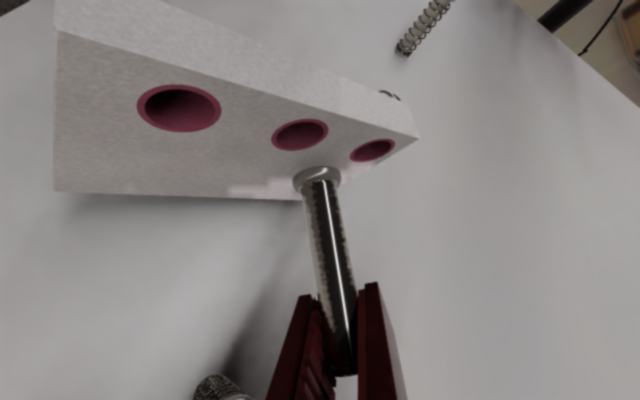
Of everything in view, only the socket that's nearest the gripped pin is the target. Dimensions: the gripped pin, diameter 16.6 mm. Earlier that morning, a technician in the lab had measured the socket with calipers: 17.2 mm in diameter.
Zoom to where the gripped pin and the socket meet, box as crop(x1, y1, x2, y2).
crop(140, 30, 510, 400)
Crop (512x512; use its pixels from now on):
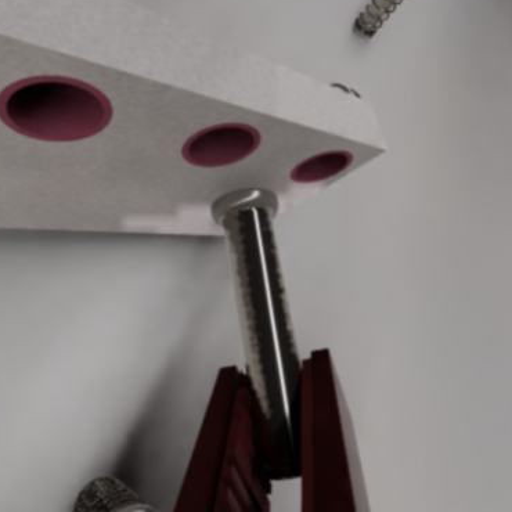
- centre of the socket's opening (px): (221, 146)
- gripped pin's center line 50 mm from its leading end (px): (283, 420)
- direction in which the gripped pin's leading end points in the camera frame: [-0.17, -0.94, 0.31]

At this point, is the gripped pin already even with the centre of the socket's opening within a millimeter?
no
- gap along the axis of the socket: 16.2 mm
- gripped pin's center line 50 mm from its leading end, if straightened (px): (296, 417)
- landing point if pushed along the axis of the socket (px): (229, 144)

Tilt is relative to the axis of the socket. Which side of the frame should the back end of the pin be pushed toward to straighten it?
Right

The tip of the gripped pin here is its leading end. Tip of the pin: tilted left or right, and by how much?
Right by 3.2°

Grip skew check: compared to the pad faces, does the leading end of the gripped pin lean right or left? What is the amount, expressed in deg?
0.0°

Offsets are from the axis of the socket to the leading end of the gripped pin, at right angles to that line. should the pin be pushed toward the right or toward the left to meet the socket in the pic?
toward the left
